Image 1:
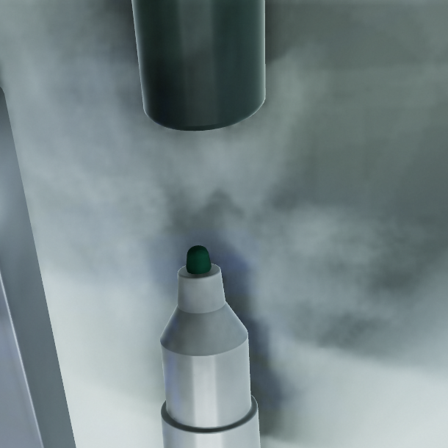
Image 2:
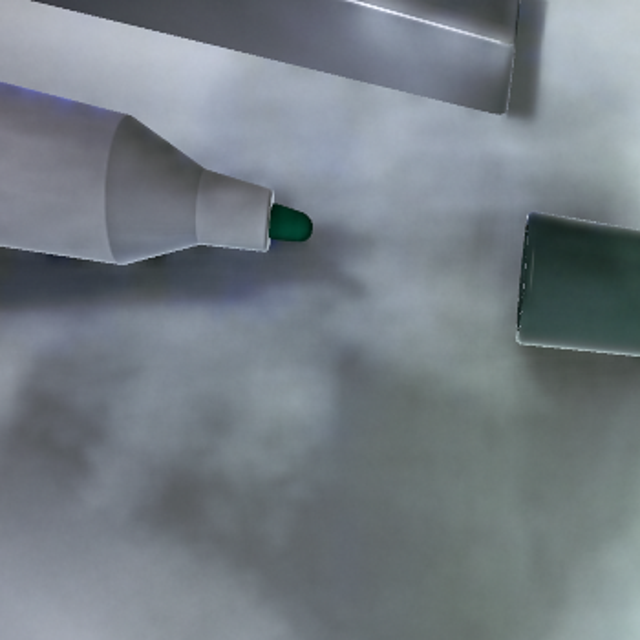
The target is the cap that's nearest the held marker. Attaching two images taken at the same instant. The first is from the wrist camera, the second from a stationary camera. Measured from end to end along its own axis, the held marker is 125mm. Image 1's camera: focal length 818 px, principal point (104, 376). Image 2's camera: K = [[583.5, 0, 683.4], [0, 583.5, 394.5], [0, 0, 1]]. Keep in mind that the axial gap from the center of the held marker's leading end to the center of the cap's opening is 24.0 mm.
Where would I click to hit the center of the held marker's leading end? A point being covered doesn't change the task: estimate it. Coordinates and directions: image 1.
(197, 246)
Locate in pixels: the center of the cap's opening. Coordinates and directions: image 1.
(204, 103)
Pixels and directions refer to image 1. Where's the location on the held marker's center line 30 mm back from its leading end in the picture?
(208, 406)
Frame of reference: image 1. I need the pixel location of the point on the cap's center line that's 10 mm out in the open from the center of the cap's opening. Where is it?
(207, 167)
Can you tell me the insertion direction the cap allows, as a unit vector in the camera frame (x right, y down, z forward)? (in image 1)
[-0.14, -0.73, -0.67]
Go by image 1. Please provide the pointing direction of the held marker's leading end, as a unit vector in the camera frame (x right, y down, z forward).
[-0.12, -0.88, -0.47]
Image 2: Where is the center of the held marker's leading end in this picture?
(312, 229)
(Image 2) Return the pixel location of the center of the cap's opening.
(522, 278)
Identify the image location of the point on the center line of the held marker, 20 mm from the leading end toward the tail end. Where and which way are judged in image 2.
(73, 180)
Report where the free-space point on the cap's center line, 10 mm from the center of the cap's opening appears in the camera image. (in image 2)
(439, 266)
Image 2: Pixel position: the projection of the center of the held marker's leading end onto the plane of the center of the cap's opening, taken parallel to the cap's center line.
(523, 260)
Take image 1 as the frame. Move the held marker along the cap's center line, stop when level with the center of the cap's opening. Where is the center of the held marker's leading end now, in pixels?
(187, 105)
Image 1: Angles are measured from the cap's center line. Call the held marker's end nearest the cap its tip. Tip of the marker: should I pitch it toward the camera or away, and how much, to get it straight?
Toward, 14°
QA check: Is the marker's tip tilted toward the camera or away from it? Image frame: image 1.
The tip is tilted 14° away from the camera.
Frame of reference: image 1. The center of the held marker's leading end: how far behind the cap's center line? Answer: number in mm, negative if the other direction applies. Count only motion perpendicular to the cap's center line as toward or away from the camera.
0.1
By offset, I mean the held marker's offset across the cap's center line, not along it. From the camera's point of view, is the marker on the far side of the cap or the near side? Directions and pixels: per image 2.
The far side
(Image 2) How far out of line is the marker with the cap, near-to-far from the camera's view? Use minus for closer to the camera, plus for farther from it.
+0.7 mm
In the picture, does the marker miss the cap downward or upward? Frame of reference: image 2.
It misses upward in the picture.
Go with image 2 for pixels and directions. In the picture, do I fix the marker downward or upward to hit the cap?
Fix it downward in the picture.
